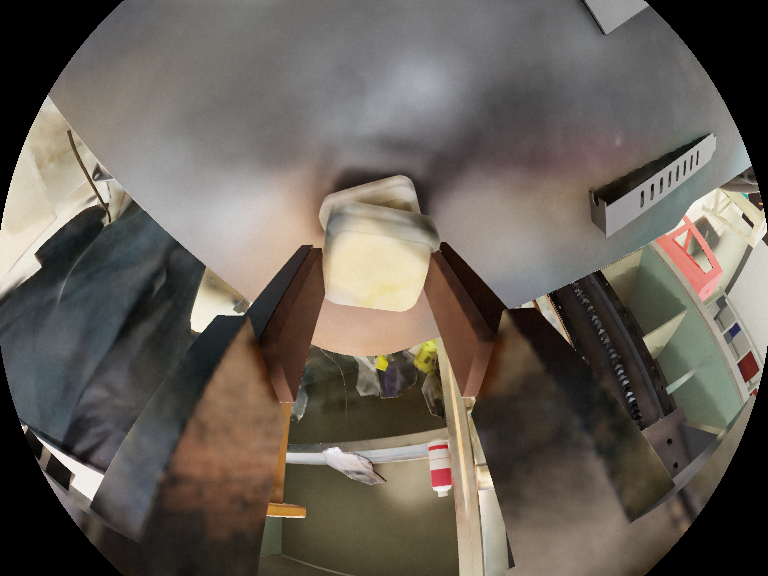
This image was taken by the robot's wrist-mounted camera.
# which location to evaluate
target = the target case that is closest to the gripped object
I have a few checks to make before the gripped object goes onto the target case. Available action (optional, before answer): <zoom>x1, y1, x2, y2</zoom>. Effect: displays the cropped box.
<zoom>290, 100, 480, 290</zoom>
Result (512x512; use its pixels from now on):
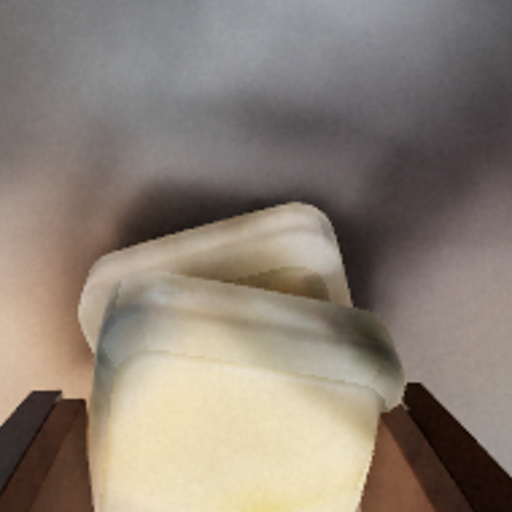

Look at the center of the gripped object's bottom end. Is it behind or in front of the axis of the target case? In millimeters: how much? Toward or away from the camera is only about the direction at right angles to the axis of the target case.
behind, 0.6 mm

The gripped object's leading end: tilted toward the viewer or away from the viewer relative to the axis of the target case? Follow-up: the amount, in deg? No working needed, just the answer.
away, 3°

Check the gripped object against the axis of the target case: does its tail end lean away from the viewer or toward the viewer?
toward

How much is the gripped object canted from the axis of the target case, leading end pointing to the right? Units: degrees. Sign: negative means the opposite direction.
-1

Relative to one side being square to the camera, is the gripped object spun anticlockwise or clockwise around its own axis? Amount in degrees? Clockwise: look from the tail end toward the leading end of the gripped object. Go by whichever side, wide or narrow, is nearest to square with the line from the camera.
clockwise, 13°

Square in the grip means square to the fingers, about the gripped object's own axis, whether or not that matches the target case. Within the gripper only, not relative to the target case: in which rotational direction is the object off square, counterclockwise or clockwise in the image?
Clockwise

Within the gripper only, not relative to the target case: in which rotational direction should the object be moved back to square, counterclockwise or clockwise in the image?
Counterclockwise

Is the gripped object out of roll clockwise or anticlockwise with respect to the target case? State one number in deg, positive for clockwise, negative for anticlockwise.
27

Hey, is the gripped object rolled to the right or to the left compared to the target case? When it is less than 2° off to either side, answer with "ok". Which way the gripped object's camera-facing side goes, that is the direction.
right
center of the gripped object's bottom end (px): [231, 404]
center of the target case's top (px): [232, 384]
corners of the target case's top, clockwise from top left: [78, 318], [324, 253], [366, 445], [162, 489]
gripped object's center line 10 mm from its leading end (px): [233, 456]
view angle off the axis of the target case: 37°
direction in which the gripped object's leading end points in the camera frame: [-0.04, -0.69, 0.72]
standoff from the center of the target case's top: 3.4 mm
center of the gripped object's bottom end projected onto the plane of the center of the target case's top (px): [231, 388]
